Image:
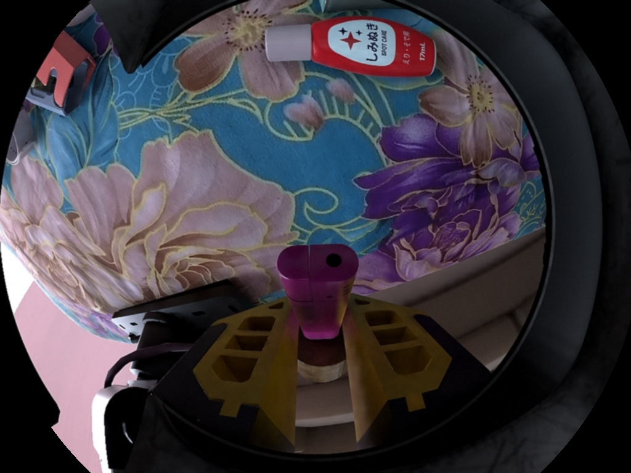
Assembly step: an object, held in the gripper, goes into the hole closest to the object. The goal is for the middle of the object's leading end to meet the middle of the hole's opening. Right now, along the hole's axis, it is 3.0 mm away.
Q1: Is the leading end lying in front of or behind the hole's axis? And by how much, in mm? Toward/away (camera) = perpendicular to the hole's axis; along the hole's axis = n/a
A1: 0 mm
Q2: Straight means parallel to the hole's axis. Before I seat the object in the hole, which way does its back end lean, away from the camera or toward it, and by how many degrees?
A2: Toward the camera, by 16 degrees.
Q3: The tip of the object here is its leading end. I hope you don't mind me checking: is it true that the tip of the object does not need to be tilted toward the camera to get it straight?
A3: No
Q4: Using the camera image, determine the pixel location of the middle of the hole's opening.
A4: [321, 332]
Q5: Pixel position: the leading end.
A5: [320, 330]
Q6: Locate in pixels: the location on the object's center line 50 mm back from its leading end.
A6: [319, 302]
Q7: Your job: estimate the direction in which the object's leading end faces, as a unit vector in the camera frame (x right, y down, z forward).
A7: [0.03, 0.58, 0.81]
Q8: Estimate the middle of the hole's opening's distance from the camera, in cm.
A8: 13.2 cm
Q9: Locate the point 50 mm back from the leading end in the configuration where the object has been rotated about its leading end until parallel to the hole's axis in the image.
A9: [318, 270]
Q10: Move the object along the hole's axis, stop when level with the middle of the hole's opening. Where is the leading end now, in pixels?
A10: [321, 332]
